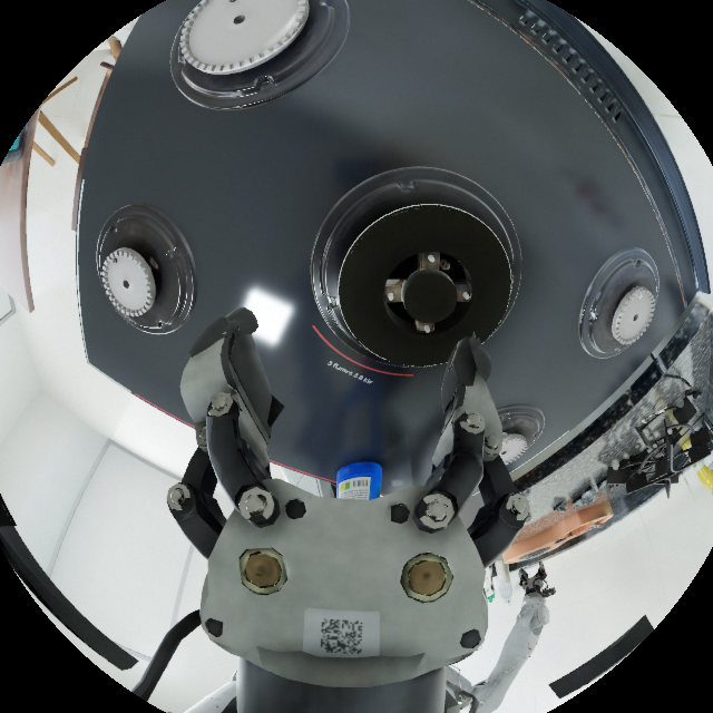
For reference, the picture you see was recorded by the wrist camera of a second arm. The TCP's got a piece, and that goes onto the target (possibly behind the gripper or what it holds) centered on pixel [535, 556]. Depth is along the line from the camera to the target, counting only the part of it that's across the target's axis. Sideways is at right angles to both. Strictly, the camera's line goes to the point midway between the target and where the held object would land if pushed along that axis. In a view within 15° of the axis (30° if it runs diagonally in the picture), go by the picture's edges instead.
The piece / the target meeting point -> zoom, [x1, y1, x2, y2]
[460, 510, 580, 630]
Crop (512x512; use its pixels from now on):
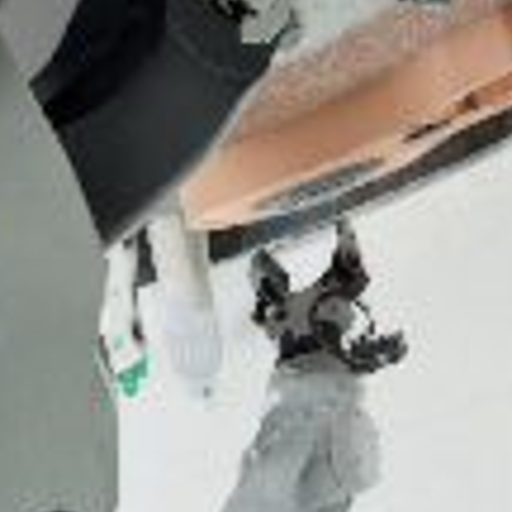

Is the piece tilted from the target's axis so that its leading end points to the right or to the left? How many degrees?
3.1° left

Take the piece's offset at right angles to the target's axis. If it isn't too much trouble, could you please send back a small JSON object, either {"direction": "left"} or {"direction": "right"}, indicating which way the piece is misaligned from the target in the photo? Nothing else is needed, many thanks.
{"direction": "left"}

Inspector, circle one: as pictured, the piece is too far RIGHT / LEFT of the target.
Left
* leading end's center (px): (307, 236)
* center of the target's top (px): (319, 200)
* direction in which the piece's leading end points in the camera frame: [0.03, -0.52, 0.85]
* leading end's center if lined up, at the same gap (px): (325, 230)
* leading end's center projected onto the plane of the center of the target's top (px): (301, 206)
